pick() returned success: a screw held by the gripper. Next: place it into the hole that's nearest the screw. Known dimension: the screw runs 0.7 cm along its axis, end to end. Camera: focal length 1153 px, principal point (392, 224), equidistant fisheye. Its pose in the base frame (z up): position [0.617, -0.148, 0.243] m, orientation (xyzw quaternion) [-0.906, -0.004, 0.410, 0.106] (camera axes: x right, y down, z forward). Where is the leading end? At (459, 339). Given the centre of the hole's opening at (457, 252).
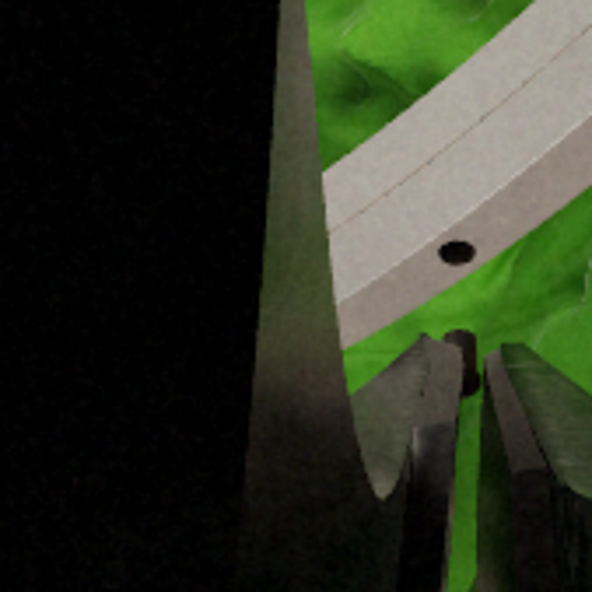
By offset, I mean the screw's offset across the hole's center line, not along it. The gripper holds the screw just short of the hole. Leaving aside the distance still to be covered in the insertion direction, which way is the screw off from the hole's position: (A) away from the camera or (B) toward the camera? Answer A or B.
A
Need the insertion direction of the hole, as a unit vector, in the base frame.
[-0.44, 0.84, -0.32]
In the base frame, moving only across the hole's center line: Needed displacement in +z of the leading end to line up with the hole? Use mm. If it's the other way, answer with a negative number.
3.9
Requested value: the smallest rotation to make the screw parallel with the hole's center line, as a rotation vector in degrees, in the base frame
[-2, 0, 1]
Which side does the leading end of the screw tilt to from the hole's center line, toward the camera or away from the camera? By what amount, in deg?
Can't tell exactly from this view: somewhere between 31 degrees toward and 2 degrees away. A closer look or another angle would help.
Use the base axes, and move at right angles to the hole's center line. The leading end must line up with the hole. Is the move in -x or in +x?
+x
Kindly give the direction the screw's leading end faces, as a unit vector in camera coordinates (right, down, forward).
[0.02, -0.75, 0.66]
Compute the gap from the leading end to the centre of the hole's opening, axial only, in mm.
8.4 mm
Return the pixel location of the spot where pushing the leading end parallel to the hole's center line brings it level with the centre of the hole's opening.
(458, 286)
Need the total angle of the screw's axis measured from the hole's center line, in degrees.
2 degrees
